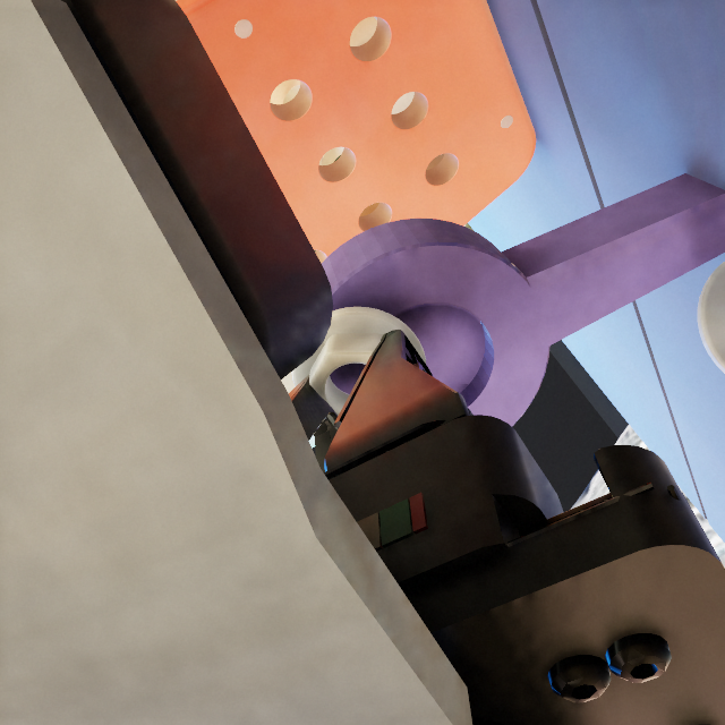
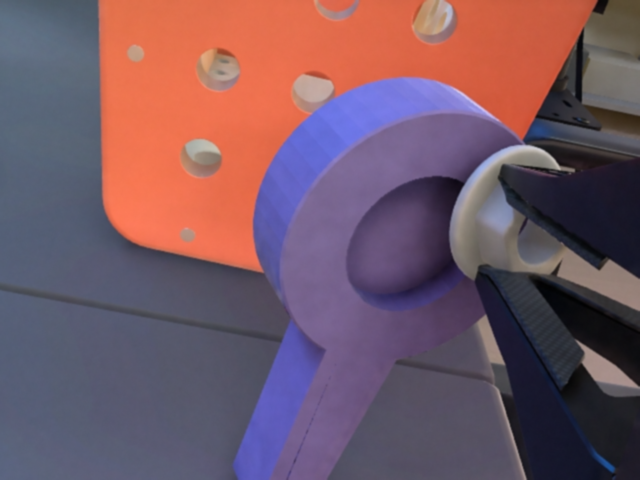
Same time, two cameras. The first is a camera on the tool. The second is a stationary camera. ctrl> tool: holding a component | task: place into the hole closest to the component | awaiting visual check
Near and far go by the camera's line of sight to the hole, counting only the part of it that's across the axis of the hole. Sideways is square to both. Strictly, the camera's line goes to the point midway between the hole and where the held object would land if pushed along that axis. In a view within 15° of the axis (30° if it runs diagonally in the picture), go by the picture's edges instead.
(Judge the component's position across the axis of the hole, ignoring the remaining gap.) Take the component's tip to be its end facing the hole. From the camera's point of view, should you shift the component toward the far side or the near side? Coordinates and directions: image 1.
The far side
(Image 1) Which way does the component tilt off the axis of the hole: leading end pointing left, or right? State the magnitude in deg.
11° right
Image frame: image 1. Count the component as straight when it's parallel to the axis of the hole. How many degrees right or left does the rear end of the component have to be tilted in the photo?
11° right.
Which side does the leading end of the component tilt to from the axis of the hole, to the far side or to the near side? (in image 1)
Far side
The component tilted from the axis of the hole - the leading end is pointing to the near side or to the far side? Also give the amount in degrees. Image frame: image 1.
6° to the far side
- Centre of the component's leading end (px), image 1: x=359, y=367
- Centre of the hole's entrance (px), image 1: x=427, y=366
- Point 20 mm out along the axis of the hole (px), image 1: x=447, y=406
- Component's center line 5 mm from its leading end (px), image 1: x=358, y=377
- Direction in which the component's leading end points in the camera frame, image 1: [0.05, -0.45, 0.89]
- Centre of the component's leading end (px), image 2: x=504, y=214
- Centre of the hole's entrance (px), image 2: x=418, y=246
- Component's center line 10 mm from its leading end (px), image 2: x=535, y=229
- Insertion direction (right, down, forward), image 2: [-0.36, -0.50, 0.78]
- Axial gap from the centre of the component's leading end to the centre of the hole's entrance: 6.8 mm
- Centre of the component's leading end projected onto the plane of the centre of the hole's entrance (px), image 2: x=489, y=200
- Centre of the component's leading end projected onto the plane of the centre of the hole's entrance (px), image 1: x=355, y=354
